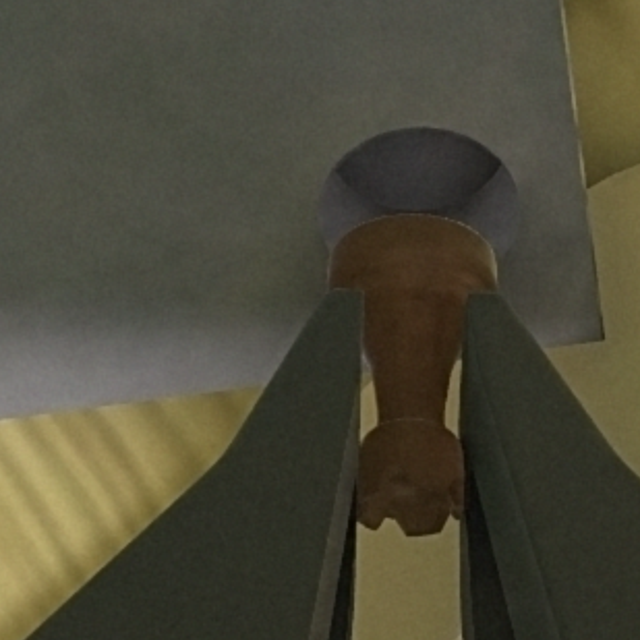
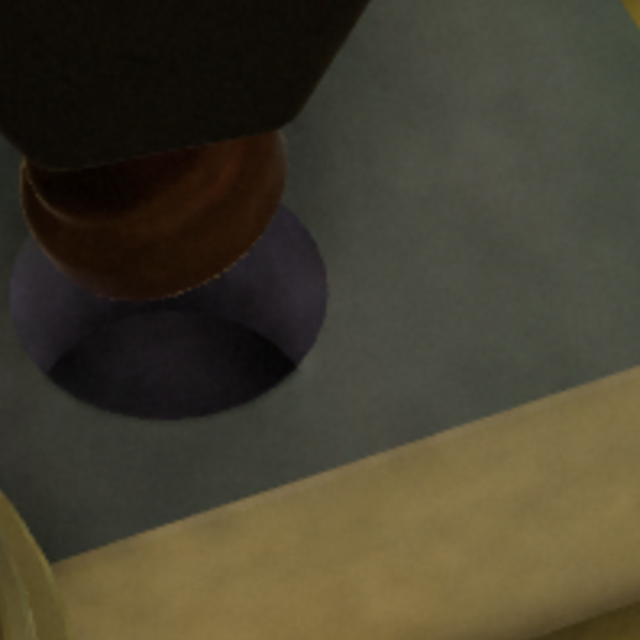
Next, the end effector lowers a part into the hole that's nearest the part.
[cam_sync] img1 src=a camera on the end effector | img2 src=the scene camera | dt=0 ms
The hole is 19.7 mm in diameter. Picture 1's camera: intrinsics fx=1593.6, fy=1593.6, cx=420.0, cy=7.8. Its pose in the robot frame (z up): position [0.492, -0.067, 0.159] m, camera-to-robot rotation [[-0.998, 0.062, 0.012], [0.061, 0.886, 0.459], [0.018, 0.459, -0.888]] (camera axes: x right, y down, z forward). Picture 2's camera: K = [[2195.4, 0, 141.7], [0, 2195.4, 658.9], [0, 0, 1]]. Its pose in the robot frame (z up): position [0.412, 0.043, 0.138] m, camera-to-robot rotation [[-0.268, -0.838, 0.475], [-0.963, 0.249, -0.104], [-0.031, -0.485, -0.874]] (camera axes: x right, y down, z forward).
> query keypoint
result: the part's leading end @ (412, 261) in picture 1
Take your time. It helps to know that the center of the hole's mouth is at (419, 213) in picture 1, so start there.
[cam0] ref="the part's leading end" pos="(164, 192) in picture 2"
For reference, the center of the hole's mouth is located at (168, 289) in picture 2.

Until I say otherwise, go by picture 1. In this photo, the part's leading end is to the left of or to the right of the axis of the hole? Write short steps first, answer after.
Leading end at (412, 261), hole at (419, 213)
Gap along the axis ≈ 8.0 mm
Pushed straight in, it lands at (411, 212)
Its miss has a component of 8.1 px to the left
Scale that way ≈ 10.32 px/mm
Offset = 8.1 / 10.32 = 0.8 mm
So: left
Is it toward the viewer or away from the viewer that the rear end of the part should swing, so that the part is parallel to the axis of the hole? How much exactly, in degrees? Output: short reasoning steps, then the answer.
Leading end at (412, 261)
20 mm back along its center line: (411, 460)
If it were straight, that would be at (415, 409)
The difference has a component of 59.5 px away from the viewer
At about 9.27 px/mm, that's 59.5 / 9.27 = 6.4 mm
Its rear end leans asin(6.4 / 20) = 19° that way, so its leading end points toward the viewer
So: toward, 19°
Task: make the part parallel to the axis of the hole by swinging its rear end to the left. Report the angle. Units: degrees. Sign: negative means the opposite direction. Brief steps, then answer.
Leading end at (412, 261)
20 mm back along its center line: (411, 460)
If it were straight, that would be at (415, 409)
The difference has a component of 6.0 px to the left
At about 12.11 px/mm, that's 6.0 / 12.11 = 0.5 mm
Its rear end leans asin(0.5 / 20) = 1° that way, so its leading end points to the right
So: -1
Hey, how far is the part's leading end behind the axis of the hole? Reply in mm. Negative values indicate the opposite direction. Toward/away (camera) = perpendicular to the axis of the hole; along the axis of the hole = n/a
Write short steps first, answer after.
Picture 1: leading end at (412, 261), hole at (419, 213)
Picture 2: leading end at (164, 192), hole at (168, 289)
Let g be the gap along the axis, d the offset away from picture 1's camera, and s the offset to the right in picture 1
s ≈ -0.8 mm
In picture 1 it looks 4.4 mm out along the axis: 0.57 g + 0.82 d = 4.4
In picture 2 it looks 5.6 mm out along the axis: 0.62 g - 0.16 d - 0.76 s = 5.6
Solving: g = 8.0 mm, d = -0.2 mm
So: -0.2
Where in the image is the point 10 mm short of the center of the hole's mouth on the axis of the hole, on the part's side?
(421, 276)
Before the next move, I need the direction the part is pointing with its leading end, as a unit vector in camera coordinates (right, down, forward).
[0.00, -0.72, 0.69]
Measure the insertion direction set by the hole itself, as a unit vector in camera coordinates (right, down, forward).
[-0.02, -0.46, 0.89]
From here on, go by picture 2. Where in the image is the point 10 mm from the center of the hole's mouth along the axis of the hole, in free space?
(164, 179)
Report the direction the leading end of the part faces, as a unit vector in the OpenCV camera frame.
[0.35, 0.41, 0.84]
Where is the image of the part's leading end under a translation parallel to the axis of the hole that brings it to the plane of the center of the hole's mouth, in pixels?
(167, 279)
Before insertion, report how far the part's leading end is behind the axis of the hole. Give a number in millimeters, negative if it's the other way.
0.8
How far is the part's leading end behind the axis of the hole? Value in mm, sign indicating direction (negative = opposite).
0.8
